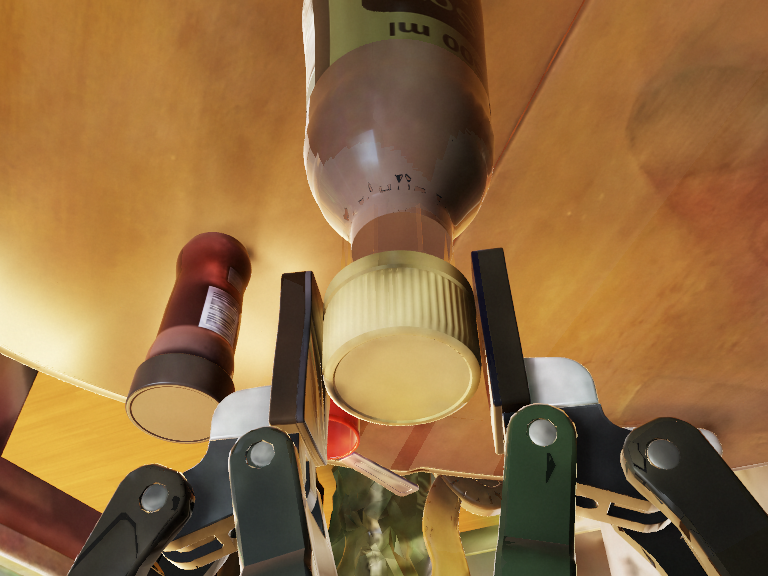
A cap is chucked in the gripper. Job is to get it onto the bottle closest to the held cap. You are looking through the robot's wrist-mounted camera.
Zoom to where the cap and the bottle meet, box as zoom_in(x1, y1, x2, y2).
zoom_in(210, 130, 480, 400)
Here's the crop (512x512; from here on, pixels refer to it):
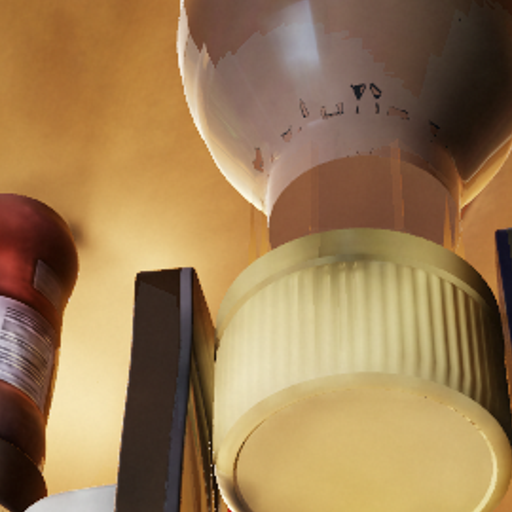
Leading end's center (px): (358, 336)
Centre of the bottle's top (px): (358, 309)
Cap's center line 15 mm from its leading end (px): (361, 436)
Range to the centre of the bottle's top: 16.5 cm
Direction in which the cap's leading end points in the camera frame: [0.00, -0.70, 0.72]
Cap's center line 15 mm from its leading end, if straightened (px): (360, 435)
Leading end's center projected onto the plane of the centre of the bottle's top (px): (357, 291)
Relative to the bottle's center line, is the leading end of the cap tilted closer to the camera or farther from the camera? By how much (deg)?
1° closer
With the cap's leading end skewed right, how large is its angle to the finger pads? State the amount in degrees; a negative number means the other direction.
0
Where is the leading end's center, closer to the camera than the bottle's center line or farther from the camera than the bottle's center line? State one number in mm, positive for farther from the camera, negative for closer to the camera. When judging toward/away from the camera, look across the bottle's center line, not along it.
-2.8
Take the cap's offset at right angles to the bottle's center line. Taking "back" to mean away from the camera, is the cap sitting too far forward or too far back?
too far forward
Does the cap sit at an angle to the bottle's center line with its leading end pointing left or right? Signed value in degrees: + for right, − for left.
0
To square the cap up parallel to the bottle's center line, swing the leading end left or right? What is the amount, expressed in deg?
0°
